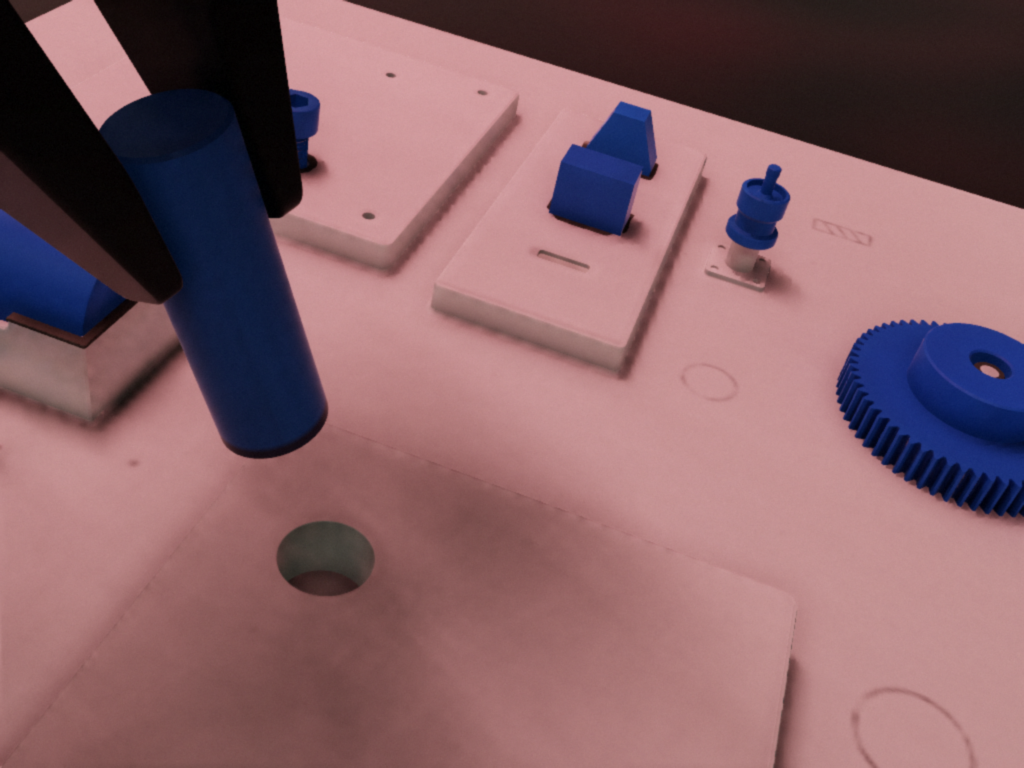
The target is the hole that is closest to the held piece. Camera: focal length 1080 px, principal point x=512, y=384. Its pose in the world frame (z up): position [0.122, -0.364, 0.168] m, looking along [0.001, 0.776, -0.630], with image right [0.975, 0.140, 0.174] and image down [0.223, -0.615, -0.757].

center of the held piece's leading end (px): x=274, y=420
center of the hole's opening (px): x=326, y=556
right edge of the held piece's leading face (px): x=329, y=412
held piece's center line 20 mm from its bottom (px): x=236, y=316
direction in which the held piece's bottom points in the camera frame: [0.10, 0.72, 0.69]
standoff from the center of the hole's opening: 37.8 mm
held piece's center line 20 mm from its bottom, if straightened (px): x=280, y=310
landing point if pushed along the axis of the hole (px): x=266, y=585
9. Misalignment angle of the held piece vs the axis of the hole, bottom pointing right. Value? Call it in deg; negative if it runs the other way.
16
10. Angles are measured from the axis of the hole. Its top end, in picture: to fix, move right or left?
right
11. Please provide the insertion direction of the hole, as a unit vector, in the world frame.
[0.00, 0.00, -1.00]
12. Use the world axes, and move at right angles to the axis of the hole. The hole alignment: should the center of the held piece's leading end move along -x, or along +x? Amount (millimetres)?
7.7 mm +x
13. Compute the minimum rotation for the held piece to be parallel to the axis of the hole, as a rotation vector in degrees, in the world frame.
[-6, 15, 0]
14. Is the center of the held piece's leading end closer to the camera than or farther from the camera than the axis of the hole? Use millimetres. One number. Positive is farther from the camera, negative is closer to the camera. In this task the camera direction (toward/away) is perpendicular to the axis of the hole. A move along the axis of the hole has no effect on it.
-6.8
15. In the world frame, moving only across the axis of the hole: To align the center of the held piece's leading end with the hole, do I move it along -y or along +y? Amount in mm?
8.9 mm +y
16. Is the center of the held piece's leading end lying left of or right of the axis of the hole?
left
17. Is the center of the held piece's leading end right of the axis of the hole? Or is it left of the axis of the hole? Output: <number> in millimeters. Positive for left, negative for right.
9.6
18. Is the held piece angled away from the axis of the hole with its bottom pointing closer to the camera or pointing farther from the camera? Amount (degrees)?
3° farther
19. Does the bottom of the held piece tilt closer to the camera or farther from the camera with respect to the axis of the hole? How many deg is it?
3° farther
